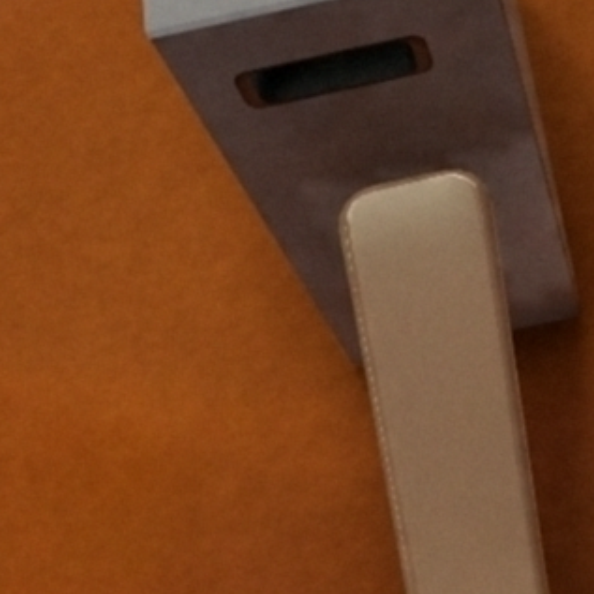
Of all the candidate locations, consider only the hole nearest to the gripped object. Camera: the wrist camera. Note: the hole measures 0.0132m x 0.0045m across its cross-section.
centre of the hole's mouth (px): x=334, y=72
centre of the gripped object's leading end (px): x=410, y=185
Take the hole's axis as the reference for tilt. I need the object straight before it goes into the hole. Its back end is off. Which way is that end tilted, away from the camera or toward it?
Toward the camera.
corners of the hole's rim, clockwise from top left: x=246, y=74, x=408, y=39, x=420, y=70, x=263, y=105
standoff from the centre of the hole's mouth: 11.4 mm
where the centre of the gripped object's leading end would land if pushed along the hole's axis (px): x=392, y=67
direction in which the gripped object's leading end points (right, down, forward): [-0.19, -0.84, 0.50]
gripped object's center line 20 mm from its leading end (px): x=448, y=414
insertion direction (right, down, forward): [-0.18, -0.87, 0.46]
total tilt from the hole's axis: 3°
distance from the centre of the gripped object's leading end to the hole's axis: 4.7 mm
